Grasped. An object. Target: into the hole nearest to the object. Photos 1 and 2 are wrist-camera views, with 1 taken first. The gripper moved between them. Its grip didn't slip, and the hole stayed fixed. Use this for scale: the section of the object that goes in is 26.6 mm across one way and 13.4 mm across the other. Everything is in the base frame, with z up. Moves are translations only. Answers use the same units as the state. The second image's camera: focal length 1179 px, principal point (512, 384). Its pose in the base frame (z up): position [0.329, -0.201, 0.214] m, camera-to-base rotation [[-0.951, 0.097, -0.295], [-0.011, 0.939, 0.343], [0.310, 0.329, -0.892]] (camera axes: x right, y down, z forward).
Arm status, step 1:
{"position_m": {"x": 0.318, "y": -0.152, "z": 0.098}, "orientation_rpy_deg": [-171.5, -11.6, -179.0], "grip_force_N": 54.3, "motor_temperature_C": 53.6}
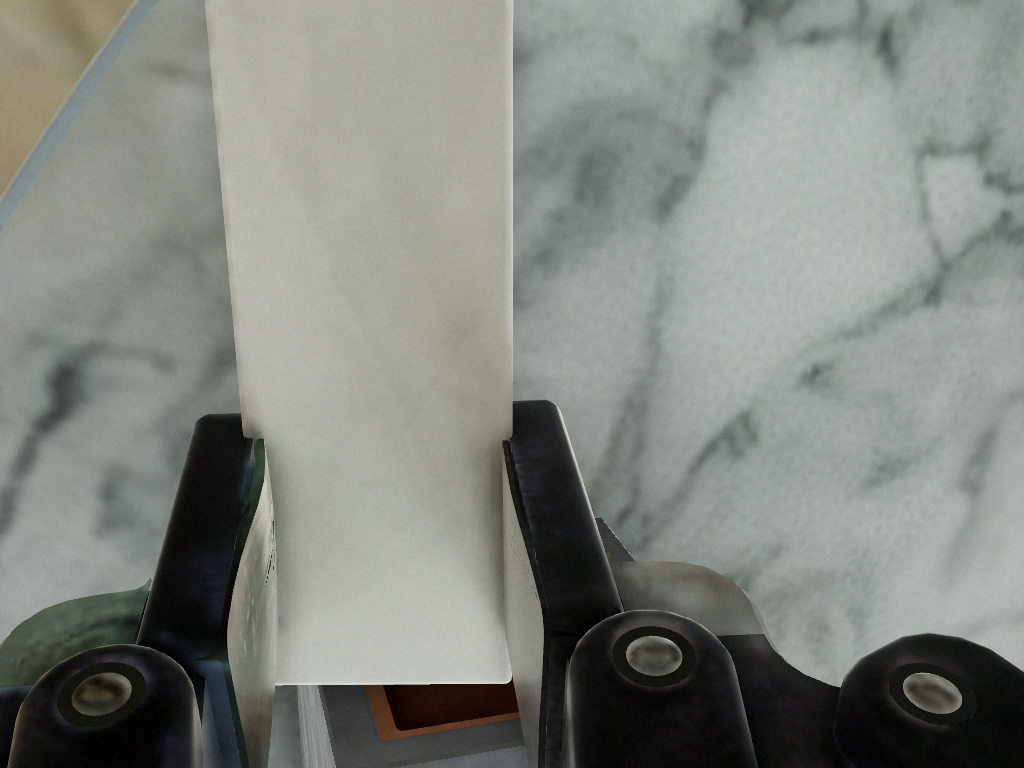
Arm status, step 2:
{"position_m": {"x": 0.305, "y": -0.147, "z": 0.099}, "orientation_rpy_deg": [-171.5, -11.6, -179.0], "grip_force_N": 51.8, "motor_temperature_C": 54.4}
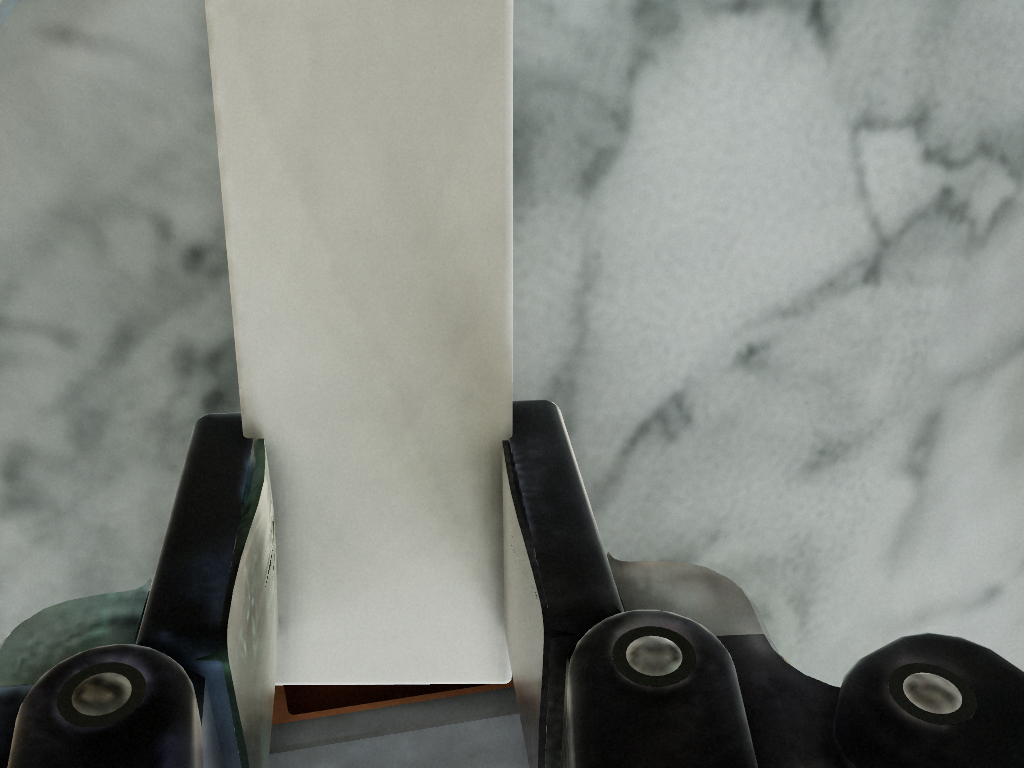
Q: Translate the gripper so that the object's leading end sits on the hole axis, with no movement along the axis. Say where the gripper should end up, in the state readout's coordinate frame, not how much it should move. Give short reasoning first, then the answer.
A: Now at {"x": 0.305, "y": -0.147, "z": 0.099}
Move by {"x": -0.003, "y": 0.000, "z": -0.012}
x: 0.305 - 0.003 = 0.302
y: -0.147 + 0.000 = -0.147
z: 0.099 - 0.012 = 0.087
Answer: {"x": 0.302, "y": -0.147, "z": 0.087}

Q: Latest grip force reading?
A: 51.8 N

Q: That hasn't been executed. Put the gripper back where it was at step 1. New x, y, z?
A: {"x": 0.318, "y": -0.152, "z": 0.098}

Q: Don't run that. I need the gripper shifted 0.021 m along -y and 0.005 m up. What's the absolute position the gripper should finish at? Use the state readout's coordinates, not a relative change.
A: {"x": 0.305, "y": -0.168, "z": 0.104}
